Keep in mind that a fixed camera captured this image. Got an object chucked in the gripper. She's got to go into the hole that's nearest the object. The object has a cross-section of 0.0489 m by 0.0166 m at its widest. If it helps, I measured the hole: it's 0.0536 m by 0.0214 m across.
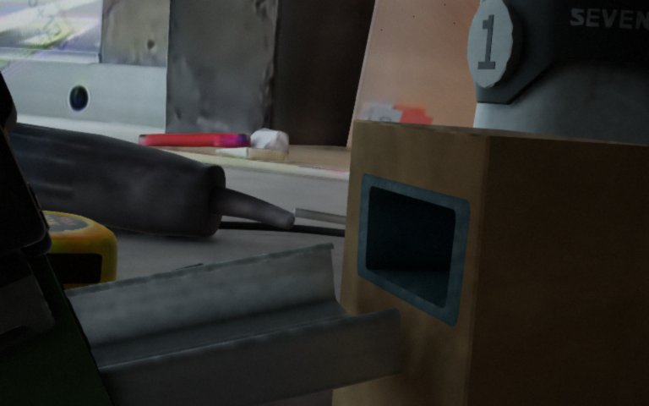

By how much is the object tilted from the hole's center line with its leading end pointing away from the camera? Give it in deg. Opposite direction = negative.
-2

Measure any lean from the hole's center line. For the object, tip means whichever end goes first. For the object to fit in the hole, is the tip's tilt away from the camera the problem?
No

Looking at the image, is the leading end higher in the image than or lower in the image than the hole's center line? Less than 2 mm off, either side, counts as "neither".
lower

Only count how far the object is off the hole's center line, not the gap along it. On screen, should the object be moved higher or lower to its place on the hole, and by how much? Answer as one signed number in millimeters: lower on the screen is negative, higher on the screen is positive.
+15 mm

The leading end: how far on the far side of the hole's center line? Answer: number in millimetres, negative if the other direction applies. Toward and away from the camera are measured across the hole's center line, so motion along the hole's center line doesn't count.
13

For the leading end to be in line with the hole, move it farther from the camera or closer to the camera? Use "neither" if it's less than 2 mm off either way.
closer

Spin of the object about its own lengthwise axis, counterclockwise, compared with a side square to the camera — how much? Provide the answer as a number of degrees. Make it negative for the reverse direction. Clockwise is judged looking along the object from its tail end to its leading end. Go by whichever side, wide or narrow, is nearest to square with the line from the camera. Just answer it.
-26

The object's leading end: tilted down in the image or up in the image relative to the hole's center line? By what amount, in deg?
12° up

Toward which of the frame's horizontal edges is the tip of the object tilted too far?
Toward the top edge

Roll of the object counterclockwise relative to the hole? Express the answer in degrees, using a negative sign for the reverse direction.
-10

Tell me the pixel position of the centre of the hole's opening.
x=405, y=242

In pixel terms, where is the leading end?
x=363, y=304

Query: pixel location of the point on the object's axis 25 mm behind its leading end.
x=263, y=324

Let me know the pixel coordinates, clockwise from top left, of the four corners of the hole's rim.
x=370, y=185, x=456, y=210, x=447, y=311, x=363, y=268

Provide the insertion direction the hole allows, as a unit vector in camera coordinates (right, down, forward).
[0.95, 0.04, 0.30]

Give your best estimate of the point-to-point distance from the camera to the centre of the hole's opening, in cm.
24.7 cm

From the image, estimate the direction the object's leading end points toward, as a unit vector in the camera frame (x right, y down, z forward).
[0.95, -0.16, 0.28]

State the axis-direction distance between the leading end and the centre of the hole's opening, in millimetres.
5

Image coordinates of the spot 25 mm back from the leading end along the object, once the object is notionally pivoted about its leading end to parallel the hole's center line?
x=263, y=303

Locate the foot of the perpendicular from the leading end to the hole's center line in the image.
x=384, y=241

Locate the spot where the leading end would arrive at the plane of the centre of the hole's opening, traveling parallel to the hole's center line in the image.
x=383, y=305
